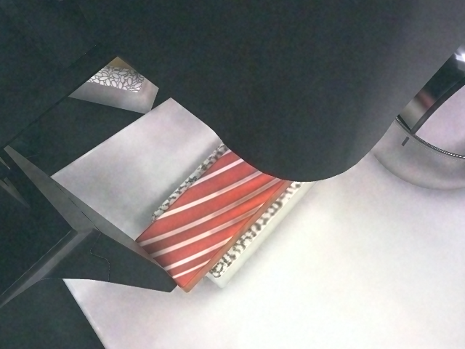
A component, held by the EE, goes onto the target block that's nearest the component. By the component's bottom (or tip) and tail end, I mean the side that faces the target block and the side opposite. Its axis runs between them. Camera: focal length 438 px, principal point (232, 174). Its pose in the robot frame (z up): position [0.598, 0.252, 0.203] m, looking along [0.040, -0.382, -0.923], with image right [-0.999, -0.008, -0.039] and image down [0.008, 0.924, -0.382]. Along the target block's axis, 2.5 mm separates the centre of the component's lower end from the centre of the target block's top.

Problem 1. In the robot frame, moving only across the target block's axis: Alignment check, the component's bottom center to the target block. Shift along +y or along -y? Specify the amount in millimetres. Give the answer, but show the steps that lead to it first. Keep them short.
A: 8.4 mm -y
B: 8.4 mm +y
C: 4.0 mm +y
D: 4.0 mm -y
Move right ≈ 4.2 mm, along [-1.00, -0.07, 0.00]
Move farther from the camera ≈ 8.1 mm, along [0.07, -1.00, 0.00]
y: 4.2 × -0.07 + 8.1 × -1.0 = -8.4 mm
=> A
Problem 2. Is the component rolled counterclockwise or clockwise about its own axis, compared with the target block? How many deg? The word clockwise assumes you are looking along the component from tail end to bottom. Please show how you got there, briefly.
Across its bottom, its midline runs from (163, 271) to (296, 135)
Matched to the target block, that would run from (165, 273) to (294, 134)
So it's rolled about 2° clockwise
=> 2° clockwise
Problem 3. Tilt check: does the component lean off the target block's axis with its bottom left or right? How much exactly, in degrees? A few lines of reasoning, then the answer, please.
Bottom at (234, 199)
10 mm back along its center line: (232, 189)
If it were straight, that would be at (233, 190)
The difference has a component of 0.5 px left
At about 2.75 px/mm, that's 0.5 / 2.75 = 0.2 mm
Its tail end leans asin(0.2 / 10) = 1° that way, so its bottom points right
=> 1° right
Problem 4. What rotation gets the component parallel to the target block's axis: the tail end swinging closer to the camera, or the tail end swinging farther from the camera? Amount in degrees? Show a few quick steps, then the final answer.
If it were straight, the component would be seen about 19° from end-on
It's seen about 21° from end-on
Its tail end leans 21 - 19 = 2° farther from the camera, so its bottom points closer to the camera
=> 2° closer
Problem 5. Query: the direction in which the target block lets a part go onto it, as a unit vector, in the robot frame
[0.00, 0.00, -1.00]
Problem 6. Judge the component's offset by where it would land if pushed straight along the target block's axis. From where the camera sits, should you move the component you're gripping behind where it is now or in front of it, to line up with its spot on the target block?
Behind
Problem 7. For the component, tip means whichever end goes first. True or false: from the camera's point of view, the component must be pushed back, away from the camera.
True
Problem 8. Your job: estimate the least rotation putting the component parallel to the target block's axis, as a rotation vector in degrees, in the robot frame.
[-2, -1, 0]
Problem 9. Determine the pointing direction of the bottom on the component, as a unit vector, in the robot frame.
[-0.02, 0.03, -1.00]
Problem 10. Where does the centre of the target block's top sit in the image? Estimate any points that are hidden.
(243, 181)
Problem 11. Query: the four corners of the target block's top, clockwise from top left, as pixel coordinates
(264, 97), (335, 148), (218, 282), (146, 217)
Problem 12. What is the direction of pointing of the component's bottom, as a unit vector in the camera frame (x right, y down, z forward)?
[0.06, 0.41, 0.91]
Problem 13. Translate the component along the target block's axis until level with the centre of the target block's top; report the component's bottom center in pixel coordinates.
(234, 201)
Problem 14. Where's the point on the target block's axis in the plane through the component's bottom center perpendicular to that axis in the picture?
(243, 179)
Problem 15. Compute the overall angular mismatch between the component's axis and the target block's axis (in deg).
2
